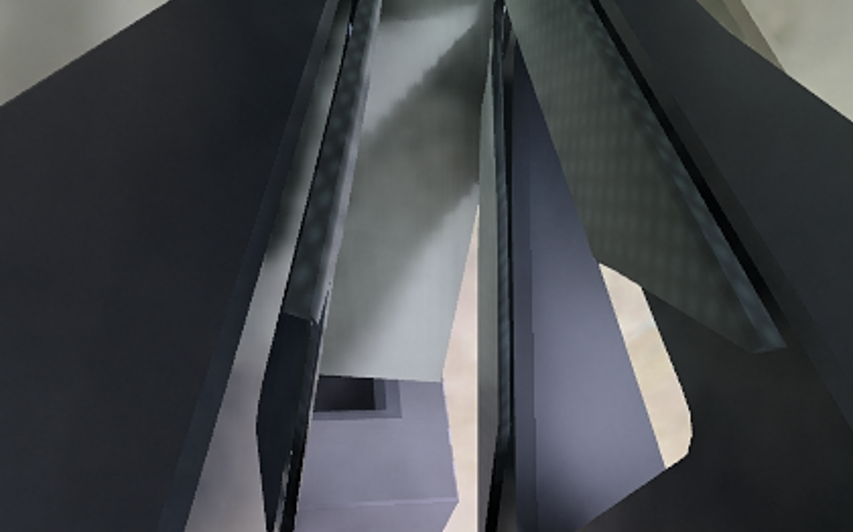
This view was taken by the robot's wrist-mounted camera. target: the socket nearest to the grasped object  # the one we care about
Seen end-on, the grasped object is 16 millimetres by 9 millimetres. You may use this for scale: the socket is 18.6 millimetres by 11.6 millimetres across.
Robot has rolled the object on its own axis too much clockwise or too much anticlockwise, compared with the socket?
clockwise
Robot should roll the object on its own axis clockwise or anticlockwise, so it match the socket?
anticlockwise
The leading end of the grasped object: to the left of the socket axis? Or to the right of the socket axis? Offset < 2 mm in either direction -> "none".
right
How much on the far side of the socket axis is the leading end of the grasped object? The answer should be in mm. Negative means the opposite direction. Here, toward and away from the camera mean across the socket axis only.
-5.0
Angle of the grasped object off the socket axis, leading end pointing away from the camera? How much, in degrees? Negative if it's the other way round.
-18
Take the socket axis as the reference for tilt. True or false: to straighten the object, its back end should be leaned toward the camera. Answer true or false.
true
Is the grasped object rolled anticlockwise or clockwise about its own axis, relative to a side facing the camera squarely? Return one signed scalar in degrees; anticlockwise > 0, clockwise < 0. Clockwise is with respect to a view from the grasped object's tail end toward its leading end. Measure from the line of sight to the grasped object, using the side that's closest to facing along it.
+7
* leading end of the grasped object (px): x=379, y=353
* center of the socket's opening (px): x=324, y=375
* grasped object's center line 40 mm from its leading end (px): x=421, y=83
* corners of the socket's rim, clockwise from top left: x=264, y=342, x=381, y=340, x=386, y=409, x=262, y=413
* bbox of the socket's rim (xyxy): [262, 340, 386, 413]
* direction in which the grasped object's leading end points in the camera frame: [-0.14, 0.86, 0.48]
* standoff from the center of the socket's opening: 19.2 mm
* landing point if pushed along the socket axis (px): x=364, y=413
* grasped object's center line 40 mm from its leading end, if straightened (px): x=426, y=156
